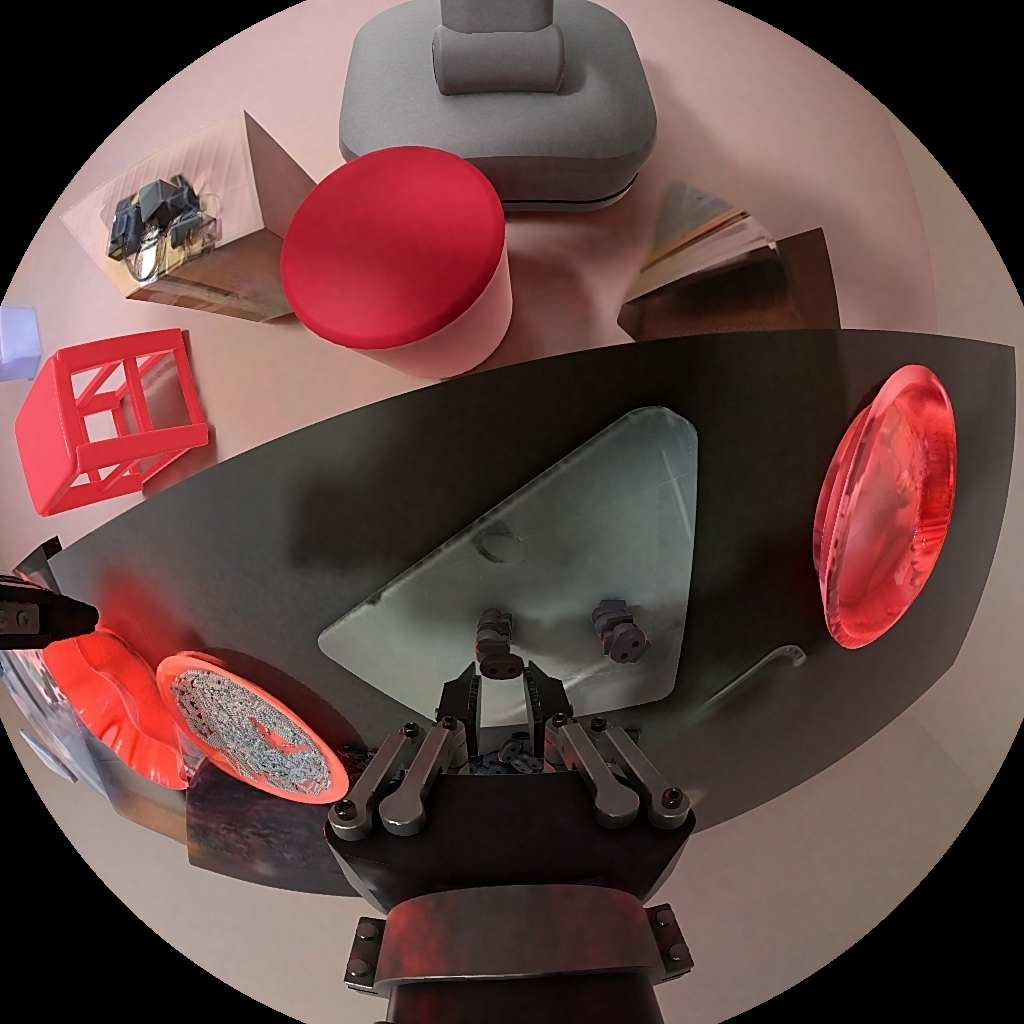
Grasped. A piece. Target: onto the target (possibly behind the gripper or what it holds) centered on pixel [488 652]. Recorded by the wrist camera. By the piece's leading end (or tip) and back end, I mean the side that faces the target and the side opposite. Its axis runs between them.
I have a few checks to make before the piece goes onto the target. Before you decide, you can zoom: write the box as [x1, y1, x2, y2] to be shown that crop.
[460, 620, 560, 720]
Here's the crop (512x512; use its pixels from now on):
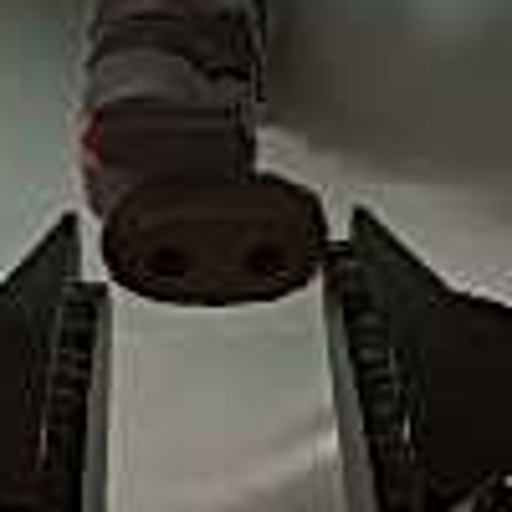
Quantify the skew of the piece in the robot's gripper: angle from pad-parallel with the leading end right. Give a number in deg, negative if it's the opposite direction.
-0.7
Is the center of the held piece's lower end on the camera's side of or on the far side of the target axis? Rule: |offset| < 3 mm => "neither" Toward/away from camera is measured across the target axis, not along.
neither
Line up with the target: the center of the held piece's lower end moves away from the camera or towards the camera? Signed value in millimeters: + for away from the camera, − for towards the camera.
-2.2
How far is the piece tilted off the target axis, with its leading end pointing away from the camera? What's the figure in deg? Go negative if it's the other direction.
0.6
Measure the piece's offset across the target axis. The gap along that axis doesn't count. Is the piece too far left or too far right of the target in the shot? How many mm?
Right, 6.9 mm
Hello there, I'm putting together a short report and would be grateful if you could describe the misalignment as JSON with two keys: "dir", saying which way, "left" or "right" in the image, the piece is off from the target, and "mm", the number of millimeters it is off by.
{"dir": "right", "mm": 6.9}
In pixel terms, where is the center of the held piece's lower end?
(213, 215)
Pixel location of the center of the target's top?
(144, 168)
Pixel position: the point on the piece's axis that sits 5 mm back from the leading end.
(215, 247)
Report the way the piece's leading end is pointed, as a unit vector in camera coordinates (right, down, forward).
[-0.06, -0.31, 0.95]
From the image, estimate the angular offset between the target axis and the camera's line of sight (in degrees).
39.8
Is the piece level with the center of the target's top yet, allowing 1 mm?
no
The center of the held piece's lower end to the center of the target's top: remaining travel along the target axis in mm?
4.7 mm
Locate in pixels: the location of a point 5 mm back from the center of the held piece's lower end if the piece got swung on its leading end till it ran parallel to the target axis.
(215, 248)
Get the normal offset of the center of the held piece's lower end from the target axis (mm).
7.2
